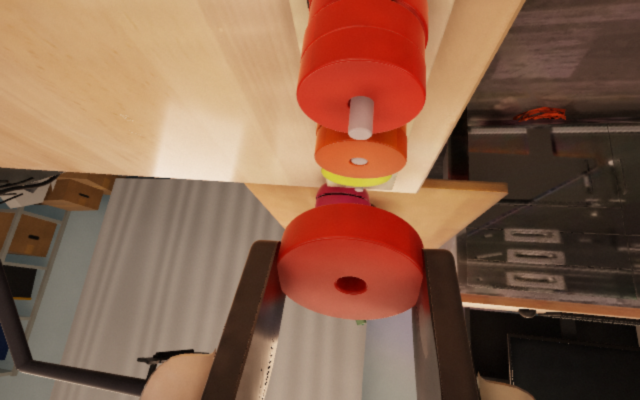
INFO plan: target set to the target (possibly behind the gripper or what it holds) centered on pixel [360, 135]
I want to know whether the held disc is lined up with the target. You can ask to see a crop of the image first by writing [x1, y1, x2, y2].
[200, 110, 440, 350]
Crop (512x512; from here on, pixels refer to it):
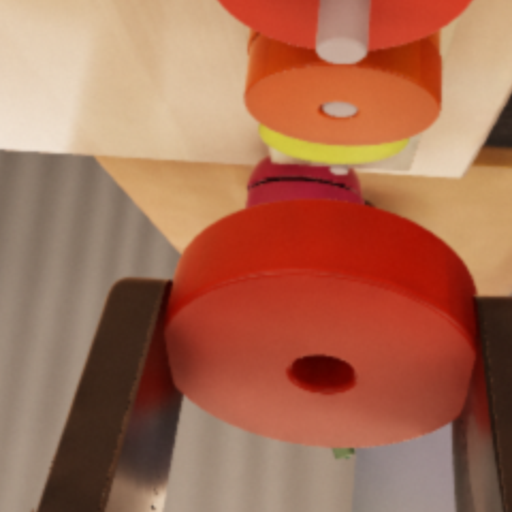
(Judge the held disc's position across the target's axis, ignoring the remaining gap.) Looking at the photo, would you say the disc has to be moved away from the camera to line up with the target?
No
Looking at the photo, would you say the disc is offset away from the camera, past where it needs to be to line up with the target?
Yes
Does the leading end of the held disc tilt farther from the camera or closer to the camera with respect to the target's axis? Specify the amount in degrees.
farther, 27°
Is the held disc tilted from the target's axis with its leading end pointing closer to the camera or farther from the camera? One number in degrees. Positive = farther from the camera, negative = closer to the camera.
27
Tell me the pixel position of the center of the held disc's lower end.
(322, 301)
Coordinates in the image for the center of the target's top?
(341, 53)
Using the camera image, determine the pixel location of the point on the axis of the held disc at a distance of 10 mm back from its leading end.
(316, 372)
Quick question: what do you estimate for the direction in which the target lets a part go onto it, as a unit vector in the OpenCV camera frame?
[0.10, -0.95, 0.30]
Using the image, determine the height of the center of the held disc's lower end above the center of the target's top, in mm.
32 mm
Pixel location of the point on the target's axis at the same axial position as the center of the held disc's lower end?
(324, 295)
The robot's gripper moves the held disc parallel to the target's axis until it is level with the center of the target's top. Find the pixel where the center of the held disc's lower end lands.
(338, 67)
